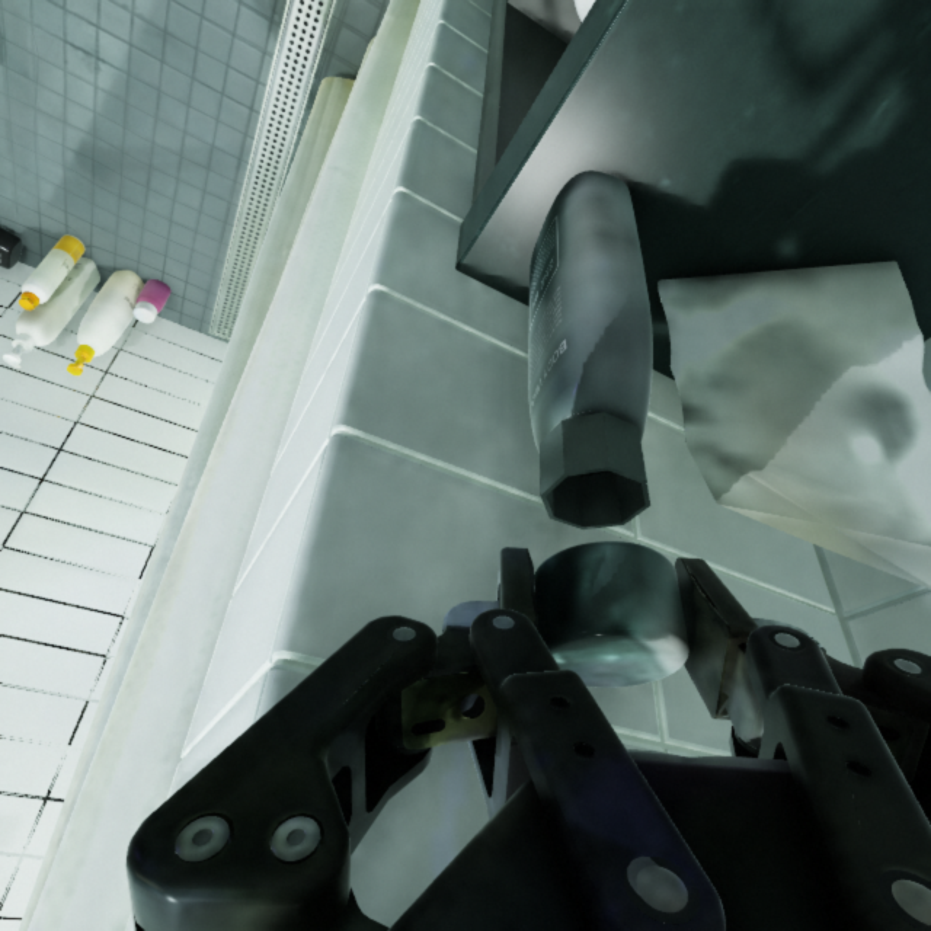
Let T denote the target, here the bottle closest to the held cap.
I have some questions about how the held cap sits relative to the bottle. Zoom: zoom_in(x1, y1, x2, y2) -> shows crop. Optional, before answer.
zoom_in(440, 410, 760, 730)
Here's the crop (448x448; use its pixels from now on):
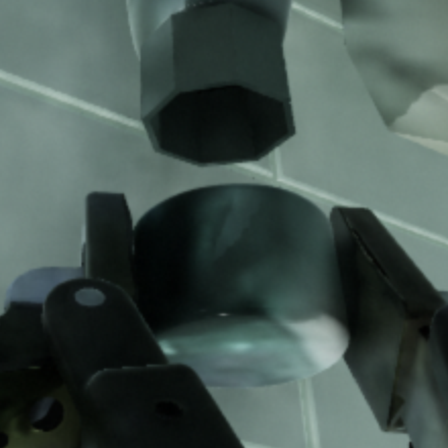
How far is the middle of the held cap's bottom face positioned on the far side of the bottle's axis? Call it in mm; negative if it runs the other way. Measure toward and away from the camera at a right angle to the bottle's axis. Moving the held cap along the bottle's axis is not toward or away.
-2.5
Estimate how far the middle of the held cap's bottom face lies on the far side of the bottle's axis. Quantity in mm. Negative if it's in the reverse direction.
-2.5
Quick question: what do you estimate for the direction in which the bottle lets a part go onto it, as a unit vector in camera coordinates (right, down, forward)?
[0.06, -0.79, 0.61]
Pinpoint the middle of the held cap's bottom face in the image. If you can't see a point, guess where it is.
(228, 229)
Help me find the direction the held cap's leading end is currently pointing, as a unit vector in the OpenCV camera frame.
[0.05, -0.79, 0.61]
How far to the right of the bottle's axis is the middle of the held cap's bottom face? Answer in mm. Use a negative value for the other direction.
0.0
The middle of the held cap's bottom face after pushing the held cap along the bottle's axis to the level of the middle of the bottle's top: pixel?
(218, 119)
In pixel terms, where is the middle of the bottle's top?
(219, 126)
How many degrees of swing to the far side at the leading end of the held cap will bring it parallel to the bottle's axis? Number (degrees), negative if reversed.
0
